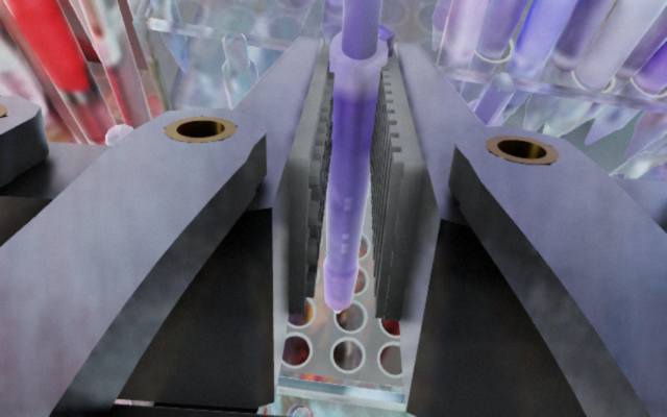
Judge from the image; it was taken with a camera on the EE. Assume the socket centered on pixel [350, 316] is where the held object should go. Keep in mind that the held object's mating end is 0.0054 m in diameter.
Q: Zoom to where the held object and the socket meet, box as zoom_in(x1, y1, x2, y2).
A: zoom_in(280, 240, 390, 350)
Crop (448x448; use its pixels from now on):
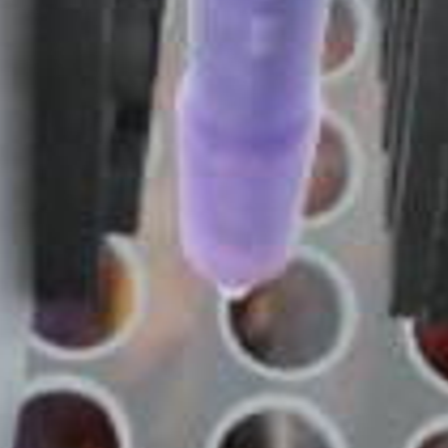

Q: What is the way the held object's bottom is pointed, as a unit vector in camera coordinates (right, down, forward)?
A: [-0.02, 0.51, 0.86]

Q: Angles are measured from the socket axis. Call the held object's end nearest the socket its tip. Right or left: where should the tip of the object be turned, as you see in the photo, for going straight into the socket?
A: left

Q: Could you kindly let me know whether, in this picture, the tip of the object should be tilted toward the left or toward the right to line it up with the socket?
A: The tip should be tilted toward the left.

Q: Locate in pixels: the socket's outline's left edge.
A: (227, 309)

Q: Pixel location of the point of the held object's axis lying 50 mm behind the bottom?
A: (252, 71)

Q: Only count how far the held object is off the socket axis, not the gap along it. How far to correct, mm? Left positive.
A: -6 mm

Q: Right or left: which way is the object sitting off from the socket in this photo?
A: left

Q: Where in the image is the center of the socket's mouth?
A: (287, 310)

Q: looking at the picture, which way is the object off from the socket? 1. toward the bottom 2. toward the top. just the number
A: 2

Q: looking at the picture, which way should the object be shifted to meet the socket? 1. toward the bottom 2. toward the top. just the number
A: 1

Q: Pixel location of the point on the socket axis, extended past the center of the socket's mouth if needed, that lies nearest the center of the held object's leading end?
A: (292, 301)

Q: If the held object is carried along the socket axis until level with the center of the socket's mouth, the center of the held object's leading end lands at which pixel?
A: (229, 301)

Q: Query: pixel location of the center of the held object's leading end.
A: (234, 292)

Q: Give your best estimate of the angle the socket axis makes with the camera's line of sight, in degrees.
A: 14°

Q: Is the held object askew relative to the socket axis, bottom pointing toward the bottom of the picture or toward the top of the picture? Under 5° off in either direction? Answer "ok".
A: Down

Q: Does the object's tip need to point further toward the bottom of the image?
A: No
